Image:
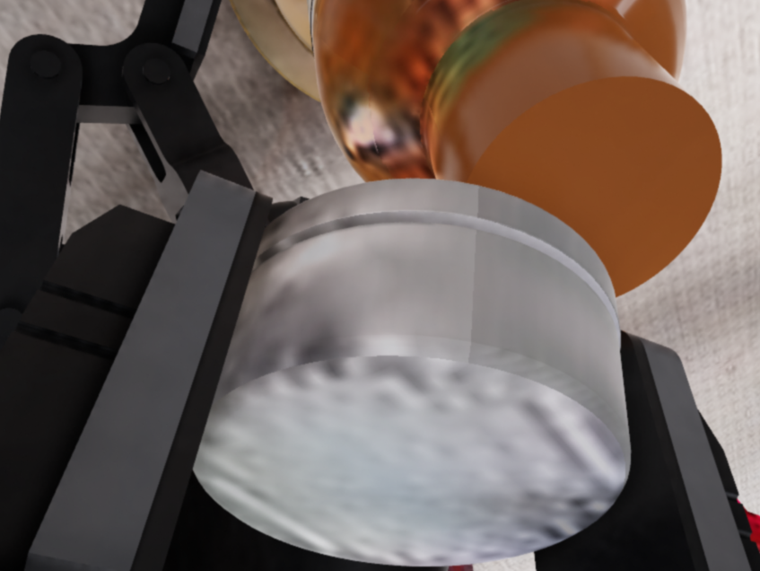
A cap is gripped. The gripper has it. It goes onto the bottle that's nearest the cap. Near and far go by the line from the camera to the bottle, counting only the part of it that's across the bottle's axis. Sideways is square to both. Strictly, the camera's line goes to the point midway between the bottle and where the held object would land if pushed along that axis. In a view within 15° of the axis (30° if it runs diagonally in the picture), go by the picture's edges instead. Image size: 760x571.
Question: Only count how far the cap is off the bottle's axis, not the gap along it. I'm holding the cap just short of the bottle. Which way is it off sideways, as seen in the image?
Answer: Left.
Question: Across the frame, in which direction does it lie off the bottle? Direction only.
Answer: left
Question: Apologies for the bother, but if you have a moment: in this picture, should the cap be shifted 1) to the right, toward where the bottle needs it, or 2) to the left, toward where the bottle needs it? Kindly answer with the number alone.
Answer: 1
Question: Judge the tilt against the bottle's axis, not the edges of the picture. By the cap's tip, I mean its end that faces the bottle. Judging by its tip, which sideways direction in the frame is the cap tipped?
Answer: Right
